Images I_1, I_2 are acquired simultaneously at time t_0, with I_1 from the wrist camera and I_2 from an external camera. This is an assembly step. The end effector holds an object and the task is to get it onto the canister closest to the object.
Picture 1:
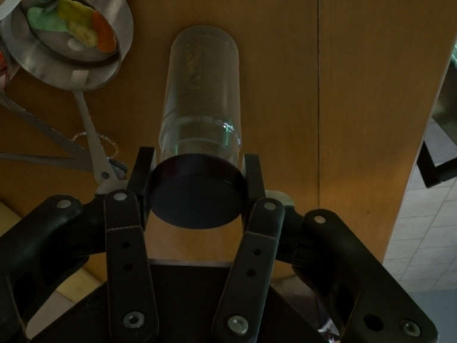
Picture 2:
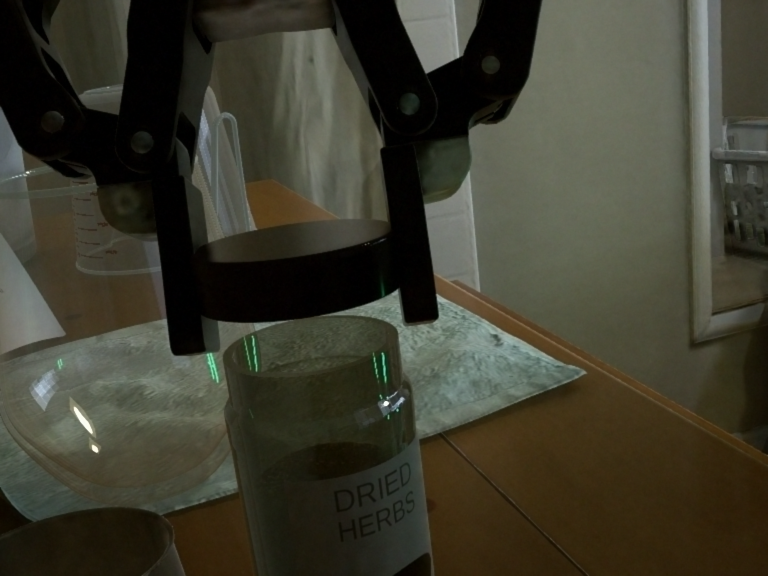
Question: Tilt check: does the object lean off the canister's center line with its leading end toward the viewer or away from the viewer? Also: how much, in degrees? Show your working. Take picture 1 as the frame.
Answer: If it were straight, the object would be seen about 56° from end-on
It's seen about 53° from end-on
Its tail end leans 56 - 53 = 3° toward the viewer, so its leading end points away from the viewer
So: away, 3°

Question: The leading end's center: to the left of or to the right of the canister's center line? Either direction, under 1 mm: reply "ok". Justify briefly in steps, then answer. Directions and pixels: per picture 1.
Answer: Leading end at (197,184), canister at (199,163)
Gap along the axis ≈ 11.7 mm
Pushed straight on, it lands at (198,164)
Its miss has a component of 0.9 px to the left
Scale that way ≈ 2.05 px/mm
Offset = 0.9 / 2.05 = 0.4 mm
So: ok

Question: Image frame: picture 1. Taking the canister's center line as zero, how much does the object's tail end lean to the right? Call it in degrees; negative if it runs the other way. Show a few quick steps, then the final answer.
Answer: Leading end at (197,184)
10 mm back along its center line: (196,201)
If it were straight, that would be at (196,202)
The difference has a component of 0.1 px to the left
At about 2.2 px/mm, that's 0.1 / 2.2 = 0.0 mm
Its tail end leans asin(0.0 / 10) = 0° that way
So: 0

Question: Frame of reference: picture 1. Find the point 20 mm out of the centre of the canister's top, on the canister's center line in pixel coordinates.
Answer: (197,198)

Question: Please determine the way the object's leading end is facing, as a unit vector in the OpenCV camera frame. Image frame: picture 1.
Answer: [0.00, -0.77, 0.63]

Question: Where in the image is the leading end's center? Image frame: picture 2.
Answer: (301,293)

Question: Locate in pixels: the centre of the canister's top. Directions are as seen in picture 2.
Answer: (310,343)

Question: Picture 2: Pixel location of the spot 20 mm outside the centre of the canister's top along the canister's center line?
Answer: (298,255)

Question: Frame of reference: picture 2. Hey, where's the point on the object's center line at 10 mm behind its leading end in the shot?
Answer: (294,248)

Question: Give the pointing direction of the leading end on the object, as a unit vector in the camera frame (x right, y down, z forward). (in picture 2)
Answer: [0.12, 0.97, 0.23]

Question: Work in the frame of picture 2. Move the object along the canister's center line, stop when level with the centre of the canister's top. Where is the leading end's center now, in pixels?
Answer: (308,344)

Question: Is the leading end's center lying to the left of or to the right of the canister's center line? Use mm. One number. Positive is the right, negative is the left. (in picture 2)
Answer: -0.5

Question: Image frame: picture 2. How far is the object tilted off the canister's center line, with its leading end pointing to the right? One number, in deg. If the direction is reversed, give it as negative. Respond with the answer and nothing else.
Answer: 0
